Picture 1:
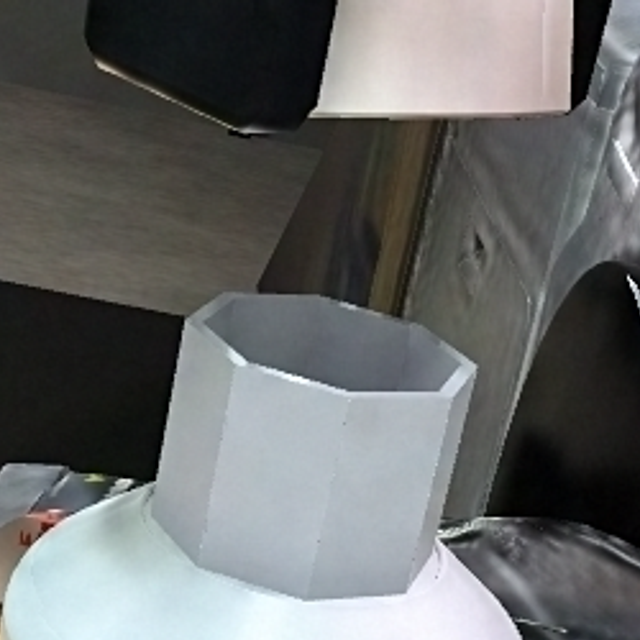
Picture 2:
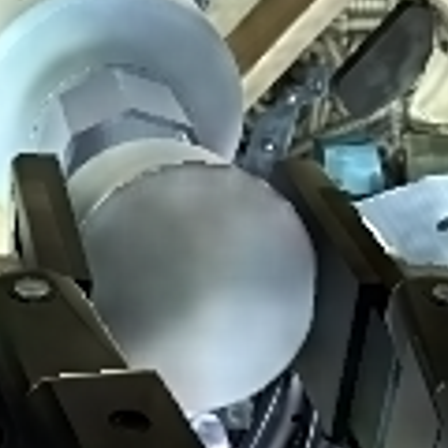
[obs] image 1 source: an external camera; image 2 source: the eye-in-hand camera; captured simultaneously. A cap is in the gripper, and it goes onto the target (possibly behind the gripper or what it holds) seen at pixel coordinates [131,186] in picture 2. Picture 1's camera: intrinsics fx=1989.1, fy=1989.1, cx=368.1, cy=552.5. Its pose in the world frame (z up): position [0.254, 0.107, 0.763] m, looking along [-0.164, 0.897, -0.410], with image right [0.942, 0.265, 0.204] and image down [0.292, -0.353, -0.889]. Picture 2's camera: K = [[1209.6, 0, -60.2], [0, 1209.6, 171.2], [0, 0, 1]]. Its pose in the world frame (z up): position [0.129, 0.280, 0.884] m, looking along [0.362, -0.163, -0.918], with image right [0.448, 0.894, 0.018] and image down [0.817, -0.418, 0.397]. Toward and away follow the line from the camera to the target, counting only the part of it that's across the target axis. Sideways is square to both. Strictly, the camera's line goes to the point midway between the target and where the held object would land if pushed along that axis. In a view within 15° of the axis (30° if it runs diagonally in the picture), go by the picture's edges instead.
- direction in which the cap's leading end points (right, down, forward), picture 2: [-0.02, -0.14, 0.99]
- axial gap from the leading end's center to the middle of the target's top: 21.4 mm
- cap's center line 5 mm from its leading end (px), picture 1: (381, 51)
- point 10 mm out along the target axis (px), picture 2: (142, 213)
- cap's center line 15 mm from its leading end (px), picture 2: (174, 271)
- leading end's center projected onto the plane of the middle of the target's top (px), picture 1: (331, 344)

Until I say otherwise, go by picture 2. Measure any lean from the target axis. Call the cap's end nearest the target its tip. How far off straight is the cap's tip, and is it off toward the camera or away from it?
14°, away from the camera

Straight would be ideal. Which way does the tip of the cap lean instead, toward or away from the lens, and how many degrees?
Away from the lens, 14°
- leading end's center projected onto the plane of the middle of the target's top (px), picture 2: (128, 187)
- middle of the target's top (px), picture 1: (333, 342)
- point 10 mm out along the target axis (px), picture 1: (355, 237)
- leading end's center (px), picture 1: (380, 111)

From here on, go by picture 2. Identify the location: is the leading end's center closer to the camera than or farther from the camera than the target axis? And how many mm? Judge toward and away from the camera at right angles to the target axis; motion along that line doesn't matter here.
0.0 mm
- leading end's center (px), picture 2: (152, 248)
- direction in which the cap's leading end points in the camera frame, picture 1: [-0.01, 0.97, 0.25]
